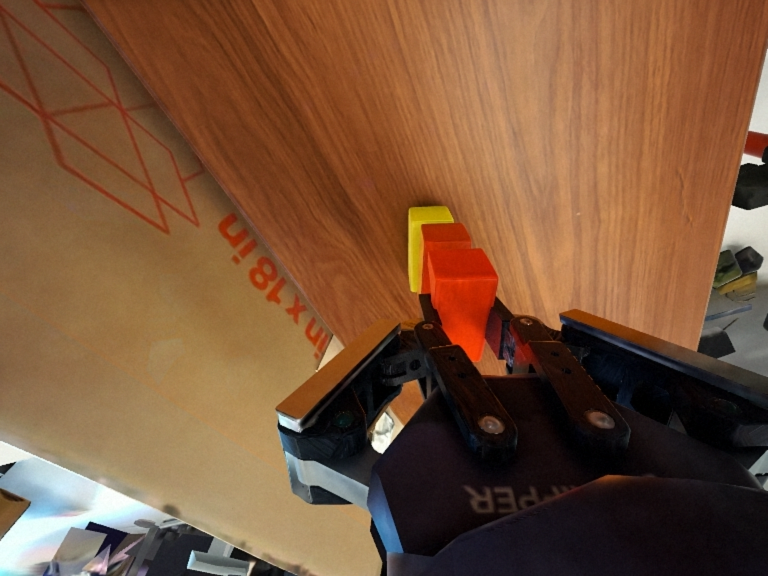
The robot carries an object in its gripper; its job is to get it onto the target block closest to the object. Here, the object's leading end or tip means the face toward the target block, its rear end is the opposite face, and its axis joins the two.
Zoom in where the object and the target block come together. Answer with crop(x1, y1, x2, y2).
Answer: crop(370, 140, 570, 340)
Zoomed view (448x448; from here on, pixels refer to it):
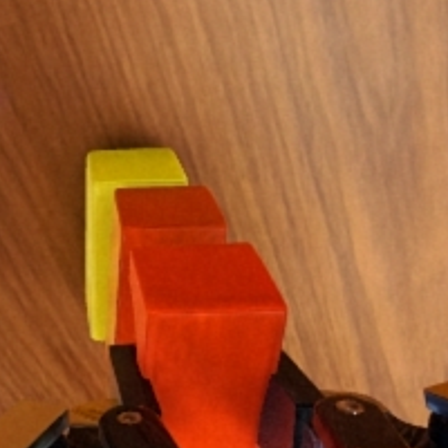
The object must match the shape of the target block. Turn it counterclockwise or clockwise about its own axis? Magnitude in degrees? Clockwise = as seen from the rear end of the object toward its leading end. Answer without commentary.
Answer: Clockwise, 1°
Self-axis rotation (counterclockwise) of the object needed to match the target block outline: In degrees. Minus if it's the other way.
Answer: -1
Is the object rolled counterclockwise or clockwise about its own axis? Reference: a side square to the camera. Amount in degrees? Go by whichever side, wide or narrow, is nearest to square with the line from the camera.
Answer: Clockwise, 17°
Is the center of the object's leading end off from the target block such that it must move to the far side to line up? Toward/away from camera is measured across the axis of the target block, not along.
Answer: Yes
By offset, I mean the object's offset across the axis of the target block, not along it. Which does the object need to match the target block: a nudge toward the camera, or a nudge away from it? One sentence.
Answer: It needs a nudge away from the camera.
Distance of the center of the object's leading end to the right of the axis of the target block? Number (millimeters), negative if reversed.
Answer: 2
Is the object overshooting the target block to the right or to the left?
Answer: right
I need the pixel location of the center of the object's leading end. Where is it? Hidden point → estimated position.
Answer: (180, 340)
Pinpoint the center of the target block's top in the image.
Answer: (165, 319)
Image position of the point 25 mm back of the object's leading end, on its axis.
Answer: (199, 404)
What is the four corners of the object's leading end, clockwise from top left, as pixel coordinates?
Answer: (129, 244), (251, 239), (222, 419), (122, 422)
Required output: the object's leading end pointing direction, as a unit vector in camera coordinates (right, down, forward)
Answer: [0.00, -0.59, 0.81]
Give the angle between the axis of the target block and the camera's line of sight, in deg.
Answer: 36°
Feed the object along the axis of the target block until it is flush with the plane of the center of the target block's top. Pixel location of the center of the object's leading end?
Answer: (170, 308)
